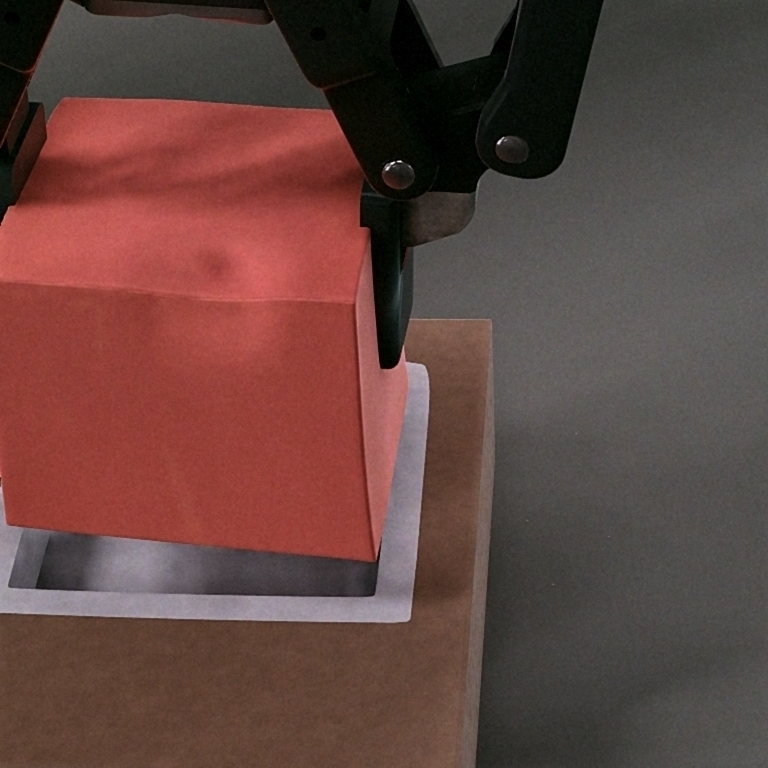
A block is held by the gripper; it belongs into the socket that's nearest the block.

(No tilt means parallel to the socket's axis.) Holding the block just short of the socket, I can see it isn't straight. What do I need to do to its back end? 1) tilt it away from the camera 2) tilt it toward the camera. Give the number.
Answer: 2
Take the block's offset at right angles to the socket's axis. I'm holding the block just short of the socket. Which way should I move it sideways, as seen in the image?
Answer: Left.
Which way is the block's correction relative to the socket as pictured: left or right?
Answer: Left
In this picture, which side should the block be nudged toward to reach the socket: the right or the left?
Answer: It should be nudged toward the left.
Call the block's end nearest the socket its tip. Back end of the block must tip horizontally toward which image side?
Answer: Left
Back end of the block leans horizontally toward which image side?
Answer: Right
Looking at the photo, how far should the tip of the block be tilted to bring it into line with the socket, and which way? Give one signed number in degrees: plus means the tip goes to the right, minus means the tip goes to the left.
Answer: 4°
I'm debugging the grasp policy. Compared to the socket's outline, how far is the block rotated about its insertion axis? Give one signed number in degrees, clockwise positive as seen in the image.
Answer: 3°
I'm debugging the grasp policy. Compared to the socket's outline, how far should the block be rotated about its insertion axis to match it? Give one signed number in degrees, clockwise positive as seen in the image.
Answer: -3°
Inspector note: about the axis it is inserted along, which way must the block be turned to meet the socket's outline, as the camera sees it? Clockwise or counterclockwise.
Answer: counterclockwise
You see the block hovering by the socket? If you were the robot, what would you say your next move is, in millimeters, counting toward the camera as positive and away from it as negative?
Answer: -4.2 mm
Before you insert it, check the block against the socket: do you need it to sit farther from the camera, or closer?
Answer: Farther
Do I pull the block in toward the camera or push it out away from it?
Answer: Push it out away from the camera, 4.2 mm.
